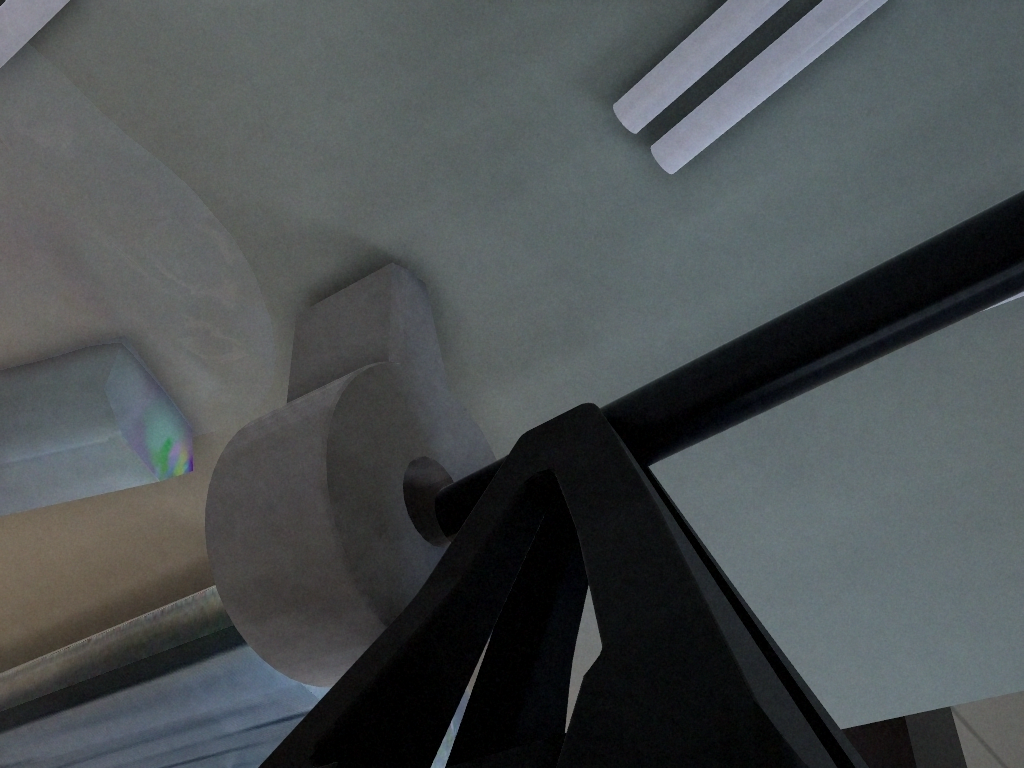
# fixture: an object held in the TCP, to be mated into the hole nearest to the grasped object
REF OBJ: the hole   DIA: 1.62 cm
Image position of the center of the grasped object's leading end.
(456, 518)
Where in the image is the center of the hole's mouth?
(434, 501)
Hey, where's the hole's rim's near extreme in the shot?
(406, 510)
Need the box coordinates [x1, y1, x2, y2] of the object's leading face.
[434, 488, 477, 549]
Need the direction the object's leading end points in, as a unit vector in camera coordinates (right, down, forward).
[-0.79, 0.44, 0.42]
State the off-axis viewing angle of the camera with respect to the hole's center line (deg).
55
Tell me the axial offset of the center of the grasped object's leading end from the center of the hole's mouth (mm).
3.0
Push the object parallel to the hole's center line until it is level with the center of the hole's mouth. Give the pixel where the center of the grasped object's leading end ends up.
(442, 523)
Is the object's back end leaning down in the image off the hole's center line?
no
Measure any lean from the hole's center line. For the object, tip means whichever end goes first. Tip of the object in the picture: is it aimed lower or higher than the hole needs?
lower
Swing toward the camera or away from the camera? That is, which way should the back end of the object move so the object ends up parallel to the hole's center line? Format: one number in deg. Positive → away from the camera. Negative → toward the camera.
-1
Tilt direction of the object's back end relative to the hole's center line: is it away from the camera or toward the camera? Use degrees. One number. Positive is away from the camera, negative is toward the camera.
1
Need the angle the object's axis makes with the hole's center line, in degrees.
6
